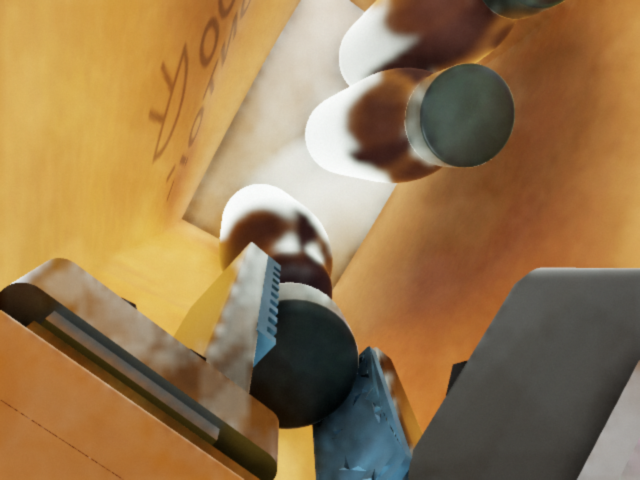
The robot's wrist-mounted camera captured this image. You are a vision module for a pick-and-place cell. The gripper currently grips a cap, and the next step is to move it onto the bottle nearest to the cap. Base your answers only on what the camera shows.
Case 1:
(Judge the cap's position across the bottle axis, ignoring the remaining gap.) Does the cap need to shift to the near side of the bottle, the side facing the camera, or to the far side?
near
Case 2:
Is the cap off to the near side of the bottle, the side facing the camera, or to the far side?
far
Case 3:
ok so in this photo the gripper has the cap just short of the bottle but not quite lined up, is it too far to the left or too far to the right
too far to the left
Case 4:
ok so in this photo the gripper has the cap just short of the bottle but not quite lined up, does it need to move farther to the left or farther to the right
farther to the right
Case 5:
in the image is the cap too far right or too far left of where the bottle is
too far left
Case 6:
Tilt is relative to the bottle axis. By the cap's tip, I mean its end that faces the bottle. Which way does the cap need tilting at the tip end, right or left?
Left
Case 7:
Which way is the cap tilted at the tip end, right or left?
Right
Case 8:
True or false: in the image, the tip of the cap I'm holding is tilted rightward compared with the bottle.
True
